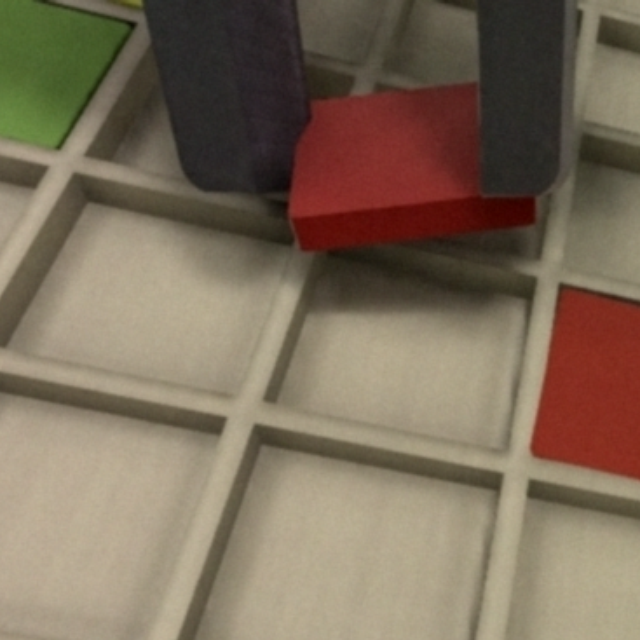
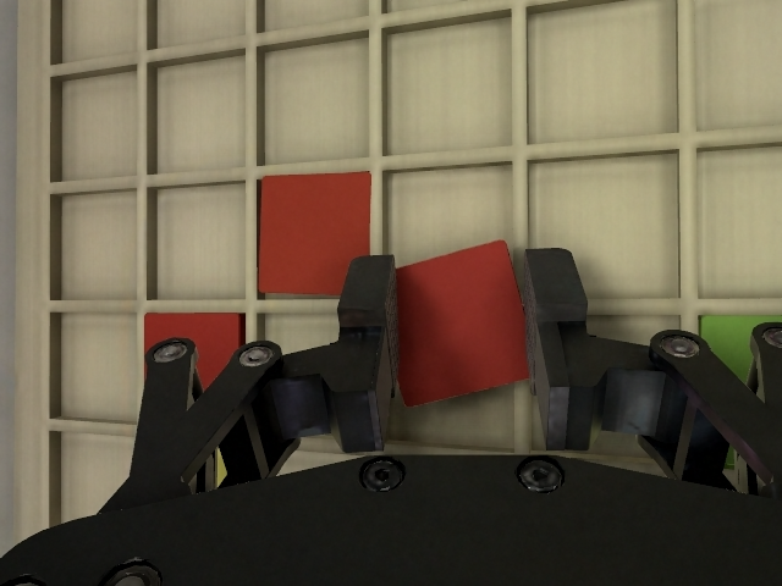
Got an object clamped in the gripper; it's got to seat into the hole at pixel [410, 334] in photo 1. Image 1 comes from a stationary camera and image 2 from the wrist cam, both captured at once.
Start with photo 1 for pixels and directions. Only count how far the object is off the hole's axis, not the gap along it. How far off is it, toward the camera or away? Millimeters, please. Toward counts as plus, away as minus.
-18 mm

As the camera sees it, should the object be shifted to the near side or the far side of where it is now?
the near side

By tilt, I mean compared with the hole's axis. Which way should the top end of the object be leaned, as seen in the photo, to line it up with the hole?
Right

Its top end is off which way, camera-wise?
Away from the camera.

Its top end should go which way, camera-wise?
Toward the camera.

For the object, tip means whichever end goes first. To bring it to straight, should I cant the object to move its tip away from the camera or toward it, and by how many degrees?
Tip away from the camera, 10°

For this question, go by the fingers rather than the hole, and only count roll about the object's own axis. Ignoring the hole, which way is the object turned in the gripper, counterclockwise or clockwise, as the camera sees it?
It's turned counterclockwise in the gripper.

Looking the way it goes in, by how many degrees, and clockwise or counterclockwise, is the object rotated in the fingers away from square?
It's rotated 13° counterclockwise away from square.

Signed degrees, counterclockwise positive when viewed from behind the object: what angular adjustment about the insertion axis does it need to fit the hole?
-14

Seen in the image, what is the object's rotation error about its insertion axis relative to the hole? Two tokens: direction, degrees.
anticlockwise 14
